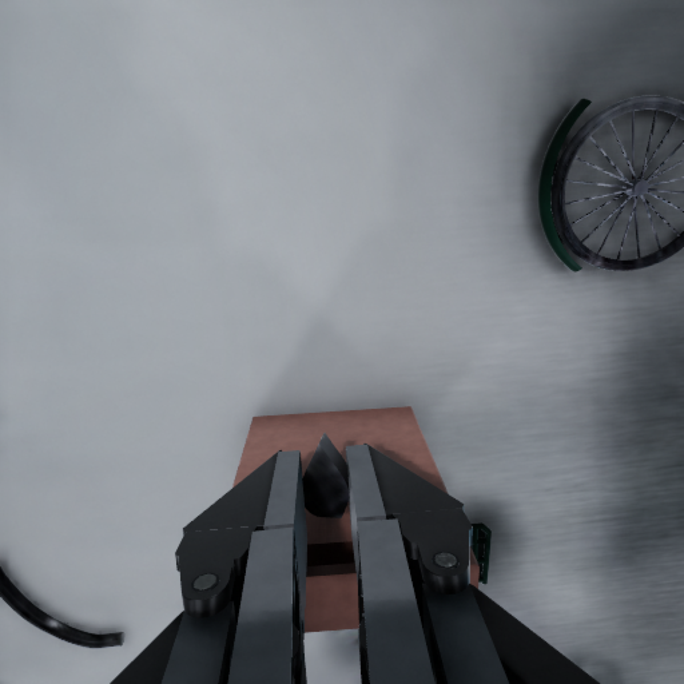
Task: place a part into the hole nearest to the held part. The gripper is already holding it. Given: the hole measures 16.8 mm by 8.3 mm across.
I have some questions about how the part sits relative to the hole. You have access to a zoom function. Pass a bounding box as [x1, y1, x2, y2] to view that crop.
[220, 390, 410, 580]
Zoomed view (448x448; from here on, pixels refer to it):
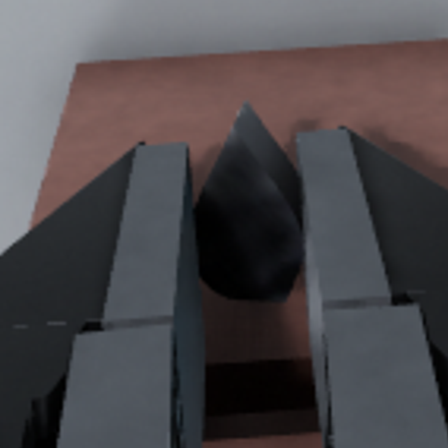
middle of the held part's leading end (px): (253, 286)
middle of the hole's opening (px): (258, 385)
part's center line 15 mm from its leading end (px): (248, 186)
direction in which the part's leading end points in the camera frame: [0.02, 0.92, 0.39]
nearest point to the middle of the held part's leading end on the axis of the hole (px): (255, 338)
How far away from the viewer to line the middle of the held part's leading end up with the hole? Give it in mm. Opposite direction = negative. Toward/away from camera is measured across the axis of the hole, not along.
-9.2
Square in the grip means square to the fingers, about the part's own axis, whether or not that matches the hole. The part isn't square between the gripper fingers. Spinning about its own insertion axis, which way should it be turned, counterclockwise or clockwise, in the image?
counterclockwise
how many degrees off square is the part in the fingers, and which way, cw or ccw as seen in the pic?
17° cw
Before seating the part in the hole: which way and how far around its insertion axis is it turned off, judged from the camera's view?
clockwise 16°
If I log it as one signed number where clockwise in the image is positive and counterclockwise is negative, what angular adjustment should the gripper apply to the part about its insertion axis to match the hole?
-16°
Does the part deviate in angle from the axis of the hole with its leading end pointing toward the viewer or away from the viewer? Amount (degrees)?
5° away
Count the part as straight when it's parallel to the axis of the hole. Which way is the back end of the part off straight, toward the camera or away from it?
Toward the camera, by 5°.
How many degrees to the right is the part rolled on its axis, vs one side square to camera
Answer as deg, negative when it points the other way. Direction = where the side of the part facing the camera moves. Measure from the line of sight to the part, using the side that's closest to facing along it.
-17
